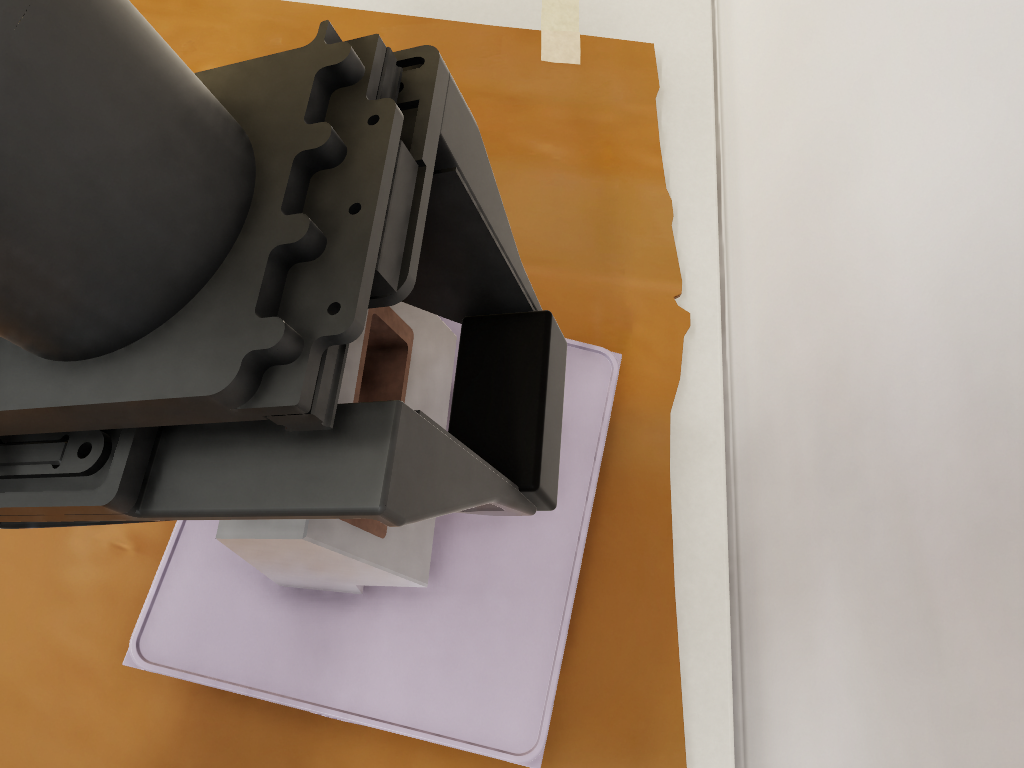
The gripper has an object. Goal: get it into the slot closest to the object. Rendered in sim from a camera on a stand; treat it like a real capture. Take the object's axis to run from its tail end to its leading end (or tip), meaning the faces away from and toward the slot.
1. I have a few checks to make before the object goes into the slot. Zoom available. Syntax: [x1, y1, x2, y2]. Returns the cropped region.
[250, 320, 590, 660]
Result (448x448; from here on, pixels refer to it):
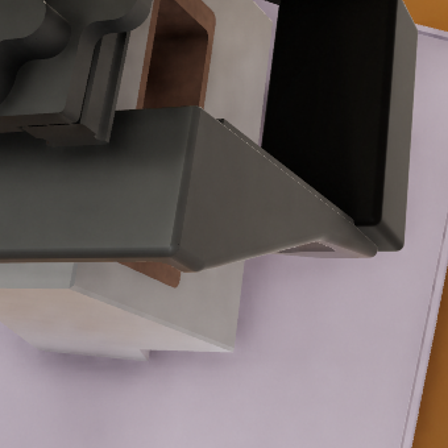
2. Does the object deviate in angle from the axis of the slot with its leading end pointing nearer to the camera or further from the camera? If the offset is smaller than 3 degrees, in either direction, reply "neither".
neither
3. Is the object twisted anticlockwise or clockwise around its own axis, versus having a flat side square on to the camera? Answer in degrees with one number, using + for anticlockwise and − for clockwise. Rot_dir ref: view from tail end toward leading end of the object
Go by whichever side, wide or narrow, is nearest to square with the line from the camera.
-23
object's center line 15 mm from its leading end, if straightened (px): (348, 118)
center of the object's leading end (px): (281, 121)
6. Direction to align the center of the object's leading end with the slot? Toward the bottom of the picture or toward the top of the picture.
up
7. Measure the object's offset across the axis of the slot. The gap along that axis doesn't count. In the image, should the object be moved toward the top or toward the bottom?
Top
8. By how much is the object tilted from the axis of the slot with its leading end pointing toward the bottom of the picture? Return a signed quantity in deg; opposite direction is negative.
-1
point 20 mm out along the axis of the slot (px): (256, 120)
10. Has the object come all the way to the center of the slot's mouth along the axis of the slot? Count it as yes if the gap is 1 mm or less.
no
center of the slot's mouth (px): (169, 124)
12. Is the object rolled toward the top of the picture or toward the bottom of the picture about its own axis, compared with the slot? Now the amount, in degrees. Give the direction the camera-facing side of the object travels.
up, 2 degrees
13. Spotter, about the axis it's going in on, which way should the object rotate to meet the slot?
Counterclockwise
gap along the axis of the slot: 22.9 mm
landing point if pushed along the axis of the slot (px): (183, 126)
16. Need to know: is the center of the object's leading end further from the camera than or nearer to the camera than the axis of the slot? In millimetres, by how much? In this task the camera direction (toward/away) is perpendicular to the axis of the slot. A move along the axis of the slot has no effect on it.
further, 5.9 mm
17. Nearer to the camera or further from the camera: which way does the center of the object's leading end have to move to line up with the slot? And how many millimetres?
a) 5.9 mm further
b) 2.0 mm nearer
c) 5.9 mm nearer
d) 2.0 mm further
c
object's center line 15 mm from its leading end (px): (349, 119)
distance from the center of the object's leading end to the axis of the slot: 5.9 mm
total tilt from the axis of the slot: 2 degrees
